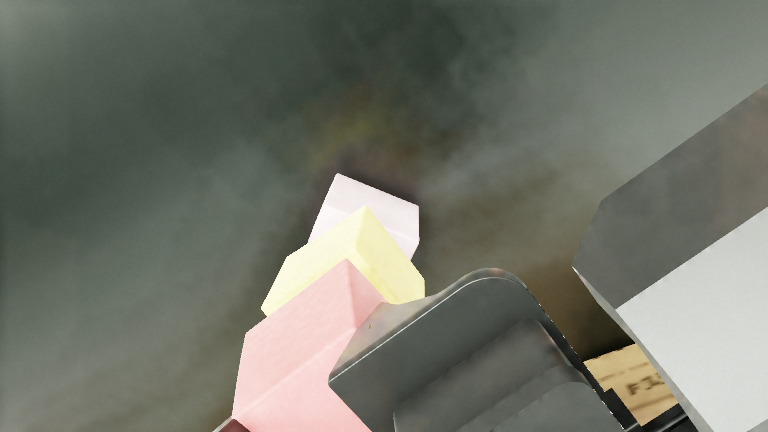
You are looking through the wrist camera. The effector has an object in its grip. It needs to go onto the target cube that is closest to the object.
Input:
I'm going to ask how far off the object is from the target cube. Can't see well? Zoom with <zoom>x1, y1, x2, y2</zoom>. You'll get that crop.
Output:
<zoom>230, 182, 480, 432</zoom>
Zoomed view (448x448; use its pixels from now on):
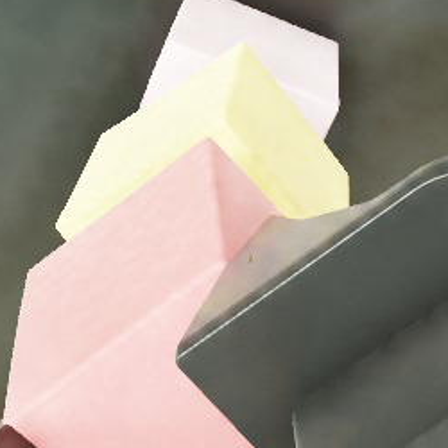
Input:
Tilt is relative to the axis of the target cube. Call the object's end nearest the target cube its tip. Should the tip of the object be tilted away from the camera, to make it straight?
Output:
No
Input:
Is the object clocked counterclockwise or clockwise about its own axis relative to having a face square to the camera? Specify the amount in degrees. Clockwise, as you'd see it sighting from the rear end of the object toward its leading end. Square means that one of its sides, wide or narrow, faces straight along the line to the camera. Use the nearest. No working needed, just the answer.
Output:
Counterclockwise, 35°
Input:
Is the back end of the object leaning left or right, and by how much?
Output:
Right, 10°
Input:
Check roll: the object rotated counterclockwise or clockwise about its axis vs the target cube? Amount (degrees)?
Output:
Counterclockwise, 2°
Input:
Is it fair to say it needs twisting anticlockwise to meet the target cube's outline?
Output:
No
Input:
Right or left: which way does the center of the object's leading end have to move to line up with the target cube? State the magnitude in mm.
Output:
Right, 0.4 mm
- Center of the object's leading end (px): [193, 277]
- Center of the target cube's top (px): [201, 253]
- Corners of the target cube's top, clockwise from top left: [50, 228], [223, 117], [351, 279], [181, 375]
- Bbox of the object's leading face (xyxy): [26, 129, 351, 410]
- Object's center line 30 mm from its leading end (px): [204, 407]
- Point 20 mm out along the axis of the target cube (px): [183, 329]
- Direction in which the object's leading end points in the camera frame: [-0.12, -0.36, 0.92]
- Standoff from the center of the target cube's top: 7.3 mm
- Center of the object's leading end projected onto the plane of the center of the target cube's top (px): [199, 252]
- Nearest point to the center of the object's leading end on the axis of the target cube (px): [195, 279]
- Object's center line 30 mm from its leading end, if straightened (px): [161, 410]
